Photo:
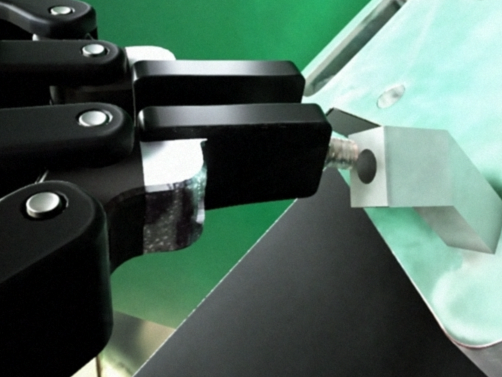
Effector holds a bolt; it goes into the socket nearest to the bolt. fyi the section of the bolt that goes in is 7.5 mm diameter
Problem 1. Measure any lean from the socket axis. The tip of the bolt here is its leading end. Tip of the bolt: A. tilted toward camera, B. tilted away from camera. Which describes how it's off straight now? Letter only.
B
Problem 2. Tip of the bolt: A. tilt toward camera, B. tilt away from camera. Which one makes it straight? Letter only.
A
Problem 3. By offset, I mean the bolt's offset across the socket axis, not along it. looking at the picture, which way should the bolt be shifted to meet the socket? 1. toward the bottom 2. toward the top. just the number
1
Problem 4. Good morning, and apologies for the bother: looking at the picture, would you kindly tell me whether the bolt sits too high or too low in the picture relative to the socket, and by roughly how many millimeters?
Too high, by 3 mm
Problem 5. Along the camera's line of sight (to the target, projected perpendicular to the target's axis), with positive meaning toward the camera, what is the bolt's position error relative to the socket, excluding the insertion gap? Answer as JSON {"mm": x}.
{"mm": -7}
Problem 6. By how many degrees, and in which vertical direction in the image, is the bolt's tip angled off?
5.7° down
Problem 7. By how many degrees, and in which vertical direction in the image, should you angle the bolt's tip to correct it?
5.7° up
